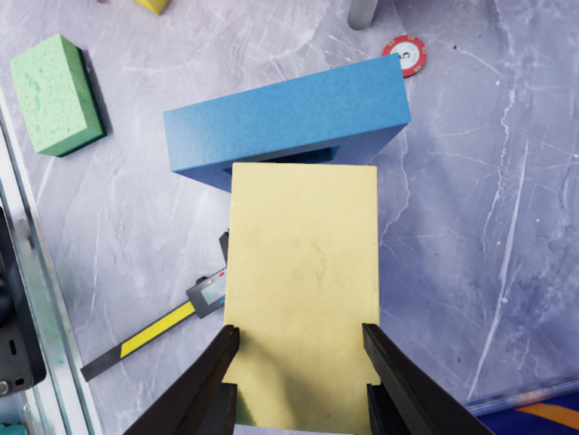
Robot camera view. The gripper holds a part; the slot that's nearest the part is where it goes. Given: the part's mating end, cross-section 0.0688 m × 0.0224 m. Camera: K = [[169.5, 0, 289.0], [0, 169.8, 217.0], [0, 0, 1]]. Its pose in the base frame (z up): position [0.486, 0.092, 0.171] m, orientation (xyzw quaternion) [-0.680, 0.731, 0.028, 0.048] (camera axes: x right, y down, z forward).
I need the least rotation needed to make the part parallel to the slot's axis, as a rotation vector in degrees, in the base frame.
[0, -4, 11]

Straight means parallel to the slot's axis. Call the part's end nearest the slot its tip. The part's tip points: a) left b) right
b

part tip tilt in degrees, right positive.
11

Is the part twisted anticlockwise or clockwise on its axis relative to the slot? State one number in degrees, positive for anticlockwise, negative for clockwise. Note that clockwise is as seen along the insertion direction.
-5

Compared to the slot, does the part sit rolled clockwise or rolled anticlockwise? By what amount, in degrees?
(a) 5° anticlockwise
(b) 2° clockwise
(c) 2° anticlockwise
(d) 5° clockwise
d

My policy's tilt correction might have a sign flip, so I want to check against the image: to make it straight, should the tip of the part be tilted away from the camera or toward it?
The tip should be tilted toward the camera.

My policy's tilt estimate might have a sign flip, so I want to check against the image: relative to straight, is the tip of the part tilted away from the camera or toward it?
The tip is tilted away from the camera.

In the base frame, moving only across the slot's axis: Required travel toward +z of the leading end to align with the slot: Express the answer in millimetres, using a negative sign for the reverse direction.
-15.0

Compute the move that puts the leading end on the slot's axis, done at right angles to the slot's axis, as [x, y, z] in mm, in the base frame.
[-1.1, 12.1, -15.0]

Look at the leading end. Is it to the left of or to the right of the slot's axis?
Right

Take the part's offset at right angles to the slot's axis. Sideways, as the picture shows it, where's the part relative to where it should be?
Too far right

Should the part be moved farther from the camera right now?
Yes

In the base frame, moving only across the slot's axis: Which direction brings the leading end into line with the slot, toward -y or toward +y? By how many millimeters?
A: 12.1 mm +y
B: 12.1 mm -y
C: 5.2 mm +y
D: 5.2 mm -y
A
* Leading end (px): (302, 170)
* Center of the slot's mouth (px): (281, 164)
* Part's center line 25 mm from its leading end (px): (301, 217)
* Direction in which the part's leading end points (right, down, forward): [0.03, -1.00, 0.09]
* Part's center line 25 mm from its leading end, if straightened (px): (310, 216)
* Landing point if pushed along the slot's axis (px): (299, 150)
